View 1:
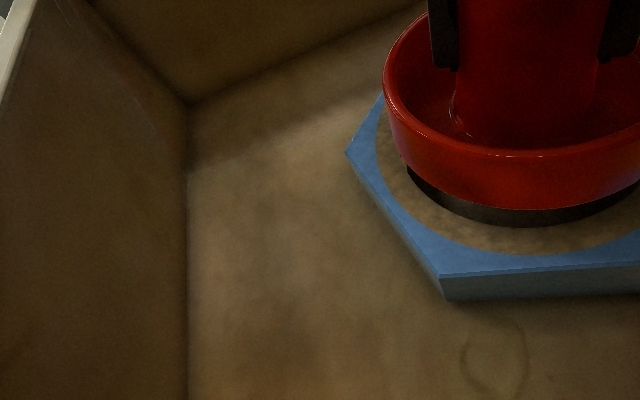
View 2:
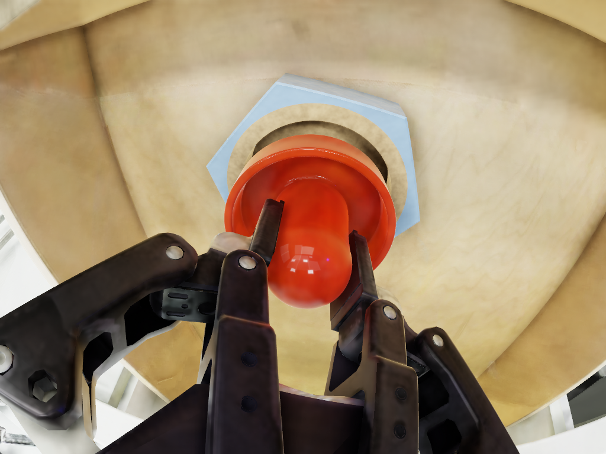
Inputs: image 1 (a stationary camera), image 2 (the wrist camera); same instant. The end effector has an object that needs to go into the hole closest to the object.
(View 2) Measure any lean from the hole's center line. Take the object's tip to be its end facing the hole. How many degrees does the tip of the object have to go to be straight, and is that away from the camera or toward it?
6°, toward the camera
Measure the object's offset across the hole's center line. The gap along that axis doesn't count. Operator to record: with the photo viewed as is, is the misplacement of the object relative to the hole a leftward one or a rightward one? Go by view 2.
Leftward
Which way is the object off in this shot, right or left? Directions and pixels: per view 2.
It's off to the left.
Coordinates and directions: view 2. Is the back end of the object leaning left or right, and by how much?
Right, 3°
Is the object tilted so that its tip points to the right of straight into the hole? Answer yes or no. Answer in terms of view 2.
no
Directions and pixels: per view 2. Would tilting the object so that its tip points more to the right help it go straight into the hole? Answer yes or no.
yes
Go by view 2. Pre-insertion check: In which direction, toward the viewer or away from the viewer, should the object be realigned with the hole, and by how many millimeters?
Toward the viewer, 3 mm
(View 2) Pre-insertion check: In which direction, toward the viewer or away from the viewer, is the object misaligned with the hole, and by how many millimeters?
Away from the viewer, 3 mm
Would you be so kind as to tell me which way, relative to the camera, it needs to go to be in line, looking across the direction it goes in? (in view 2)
Toward the camera
